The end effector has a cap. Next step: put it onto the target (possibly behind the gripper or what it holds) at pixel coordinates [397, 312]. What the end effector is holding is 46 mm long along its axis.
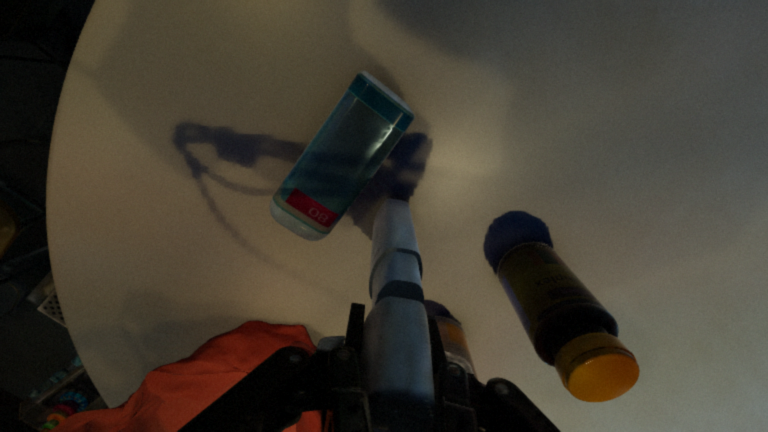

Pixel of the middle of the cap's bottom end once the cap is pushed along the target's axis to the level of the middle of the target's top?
(393, 315)
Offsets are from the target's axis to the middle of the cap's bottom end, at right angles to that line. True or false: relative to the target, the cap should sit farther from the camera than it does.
False
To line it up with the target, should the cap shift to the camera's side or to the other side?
the camera's side
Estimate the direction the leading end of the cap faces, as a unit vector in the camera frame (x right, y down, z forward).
[0.04, -0.50, 0.86]
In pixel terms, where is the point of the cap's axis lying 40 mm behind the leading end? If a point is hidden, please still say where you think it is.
(392, 415)
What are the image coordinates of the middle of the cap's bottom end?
(393, 331)
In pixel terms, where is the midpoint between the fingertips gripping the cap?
(390, 324)
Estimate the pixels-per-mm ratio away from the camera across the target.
1.5
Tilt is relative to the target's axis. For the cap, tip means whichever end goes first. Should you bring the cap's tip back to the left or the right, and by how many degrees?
The left, 3°
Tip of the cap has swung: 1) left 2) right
2
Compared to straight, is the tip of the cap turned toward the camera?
Yes
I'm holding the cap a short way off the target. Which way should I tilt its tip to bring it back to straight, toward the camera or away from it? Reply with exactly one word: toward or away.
away
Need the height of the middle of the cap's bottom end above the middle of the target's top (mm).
11.5 mm
